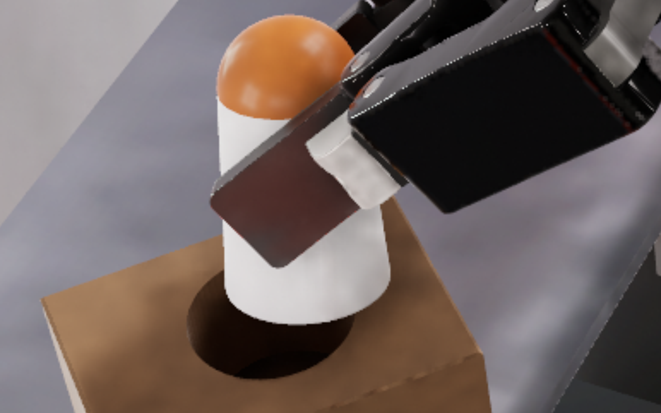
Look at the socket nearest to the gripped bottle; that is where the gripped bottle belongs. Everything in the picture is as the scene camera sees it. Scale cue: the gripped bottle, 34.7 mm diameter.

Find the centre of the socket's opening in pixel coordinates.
[270, 315]

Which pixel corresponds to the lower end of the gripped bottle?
[308, 282]

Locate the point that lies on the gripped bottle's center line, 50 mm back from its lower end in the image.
[287, 68]

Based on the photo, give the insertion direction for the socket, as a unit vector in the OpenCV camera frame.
[0.16, 0.69, 0.71]

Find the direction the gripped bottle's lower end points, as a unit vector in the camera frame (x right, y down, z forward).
[0.09, 0.86, 0.51]

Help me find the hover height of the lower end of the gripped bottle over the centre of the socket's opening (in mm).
4.9 mm

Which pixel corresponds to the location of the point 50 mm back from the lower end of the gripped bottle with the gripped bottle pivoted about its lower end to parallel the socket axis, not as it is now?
[271, 107]

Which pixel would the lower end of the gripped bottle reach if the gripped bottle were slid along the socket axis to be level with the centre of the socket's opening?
[311, 298]

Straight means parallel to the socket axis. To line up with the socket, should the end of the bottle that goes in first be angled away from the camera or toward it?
away

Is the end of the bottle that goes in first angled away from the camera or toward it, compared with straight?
toward

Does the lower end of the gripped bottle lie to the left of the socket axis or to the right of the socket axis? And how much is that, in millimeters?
Right, 9.1 mm

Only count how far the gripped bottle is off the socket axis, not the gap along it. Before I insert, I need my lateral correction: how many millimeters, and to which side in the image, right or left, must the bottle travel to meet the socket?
9.1 mm, left

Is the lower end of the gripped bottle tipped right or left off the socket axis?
Left

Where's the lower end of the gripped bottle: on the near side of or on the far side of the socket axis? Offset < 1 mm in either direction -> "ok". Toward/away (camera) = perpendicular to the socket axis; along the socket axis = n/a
Far side

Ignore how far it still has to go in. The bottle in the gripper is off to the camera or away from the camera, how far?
Away from the camera, 2.3 mm.
